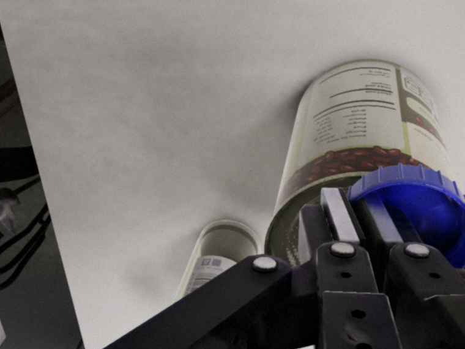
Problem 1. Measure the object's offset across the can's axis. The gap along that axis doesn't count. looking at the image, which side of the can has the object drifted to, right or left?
right

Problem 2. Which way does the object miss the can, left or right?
right

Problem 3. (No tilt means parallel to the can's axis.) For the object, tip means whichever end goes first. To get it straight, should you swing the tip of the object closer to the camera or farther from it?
closer

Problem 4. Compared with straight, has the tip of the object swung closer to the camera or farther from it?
farther

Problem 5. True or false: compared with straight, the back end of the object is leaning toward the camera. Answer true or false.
true

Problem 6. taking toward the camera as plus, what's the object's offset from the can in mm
+29.7 mm
